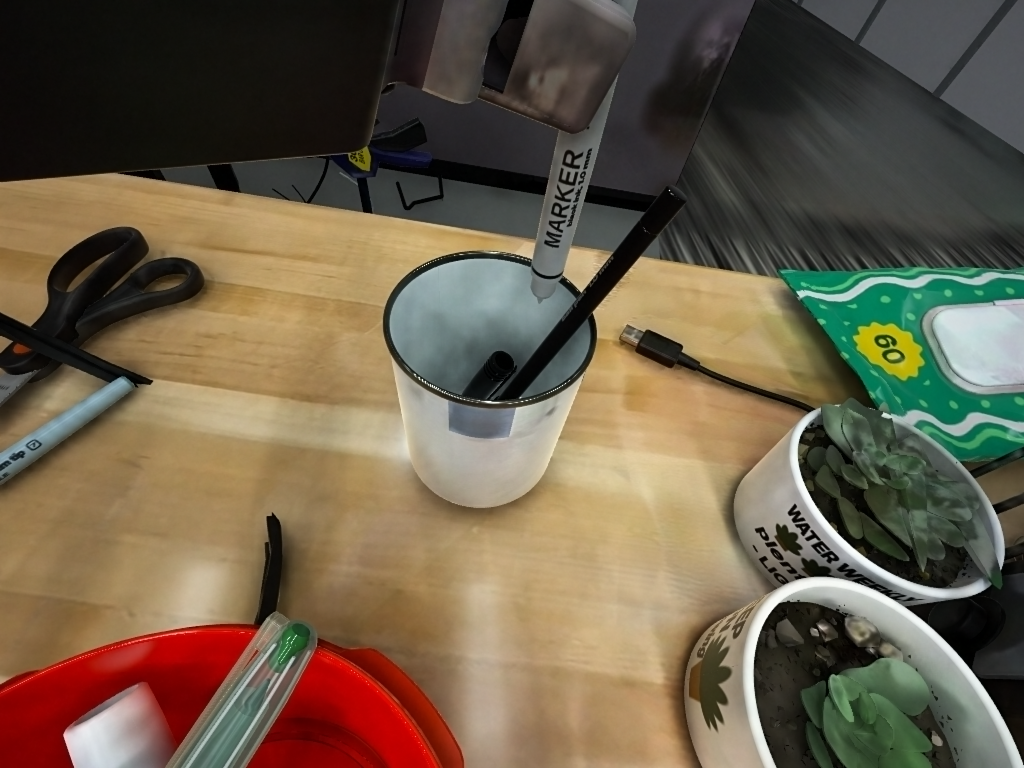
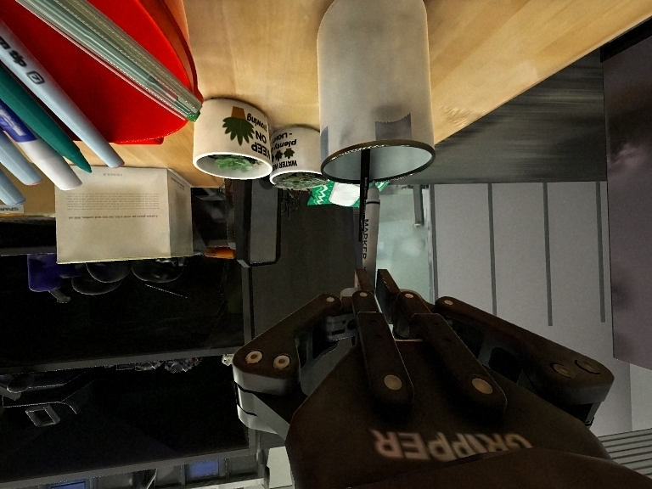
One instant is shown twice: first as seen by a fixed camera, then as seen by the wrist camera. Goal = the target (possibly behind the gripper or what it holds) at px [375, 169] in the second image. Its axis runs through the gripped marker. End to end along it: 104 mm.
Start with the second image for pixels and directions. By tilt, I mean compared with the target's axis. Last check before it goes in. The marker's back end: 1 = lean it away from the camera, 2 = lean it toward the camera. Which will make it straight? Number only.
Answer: 1

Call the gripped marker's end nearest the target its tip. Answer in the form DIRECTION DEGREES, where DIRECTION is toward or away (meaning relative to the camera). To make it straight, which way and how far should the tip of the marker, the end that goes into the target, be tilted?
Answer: toward 2

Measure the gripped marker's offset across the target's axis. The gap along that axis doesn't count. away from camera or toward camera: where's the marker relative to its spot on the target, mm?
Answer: away from camera, 17 mm

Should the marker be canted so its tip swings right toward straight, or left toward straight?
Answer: Left

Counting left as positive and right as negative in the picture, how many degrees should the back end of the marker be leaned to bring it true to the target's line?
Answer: -5°

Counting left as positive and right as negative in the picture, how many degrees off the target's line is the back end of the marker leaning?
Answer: 5°

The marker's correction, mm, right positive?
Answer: 1 mm
